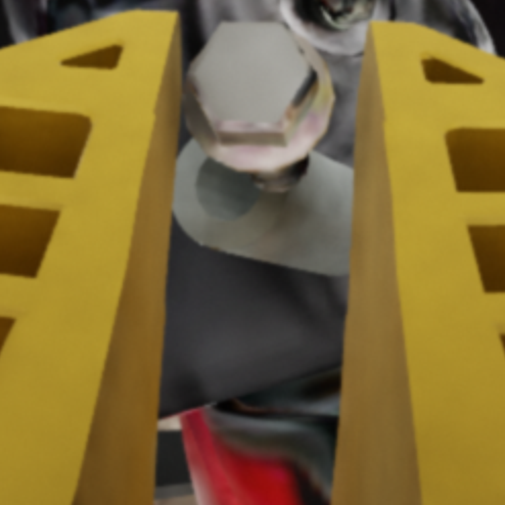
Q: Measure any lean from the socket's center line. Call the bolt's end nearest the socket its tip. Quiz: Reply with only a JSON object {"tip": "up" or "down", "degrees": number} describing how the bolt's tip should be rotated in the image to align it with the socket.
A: {"tip": "up", "degrees": 12}

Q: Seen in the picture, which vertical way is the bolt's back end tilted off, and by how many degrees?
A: Up, 12°

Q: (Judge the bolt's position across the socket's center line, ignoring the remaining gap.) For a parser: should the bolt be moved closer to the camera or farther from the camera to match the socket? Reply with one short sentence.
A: It should be moved farther from the camera.

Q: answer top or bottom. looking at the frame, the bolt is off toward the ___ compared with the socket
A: top

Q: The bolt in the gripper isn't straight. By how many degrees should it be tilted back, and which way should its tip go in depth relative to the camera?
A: 18°, tip toward the camera

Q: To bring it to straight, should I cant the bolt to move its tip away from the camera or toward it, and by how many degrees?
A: Tip toward the camera, 18°

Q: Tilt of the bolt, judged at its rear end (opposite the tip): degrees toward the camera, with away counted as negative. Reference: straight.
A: 18°
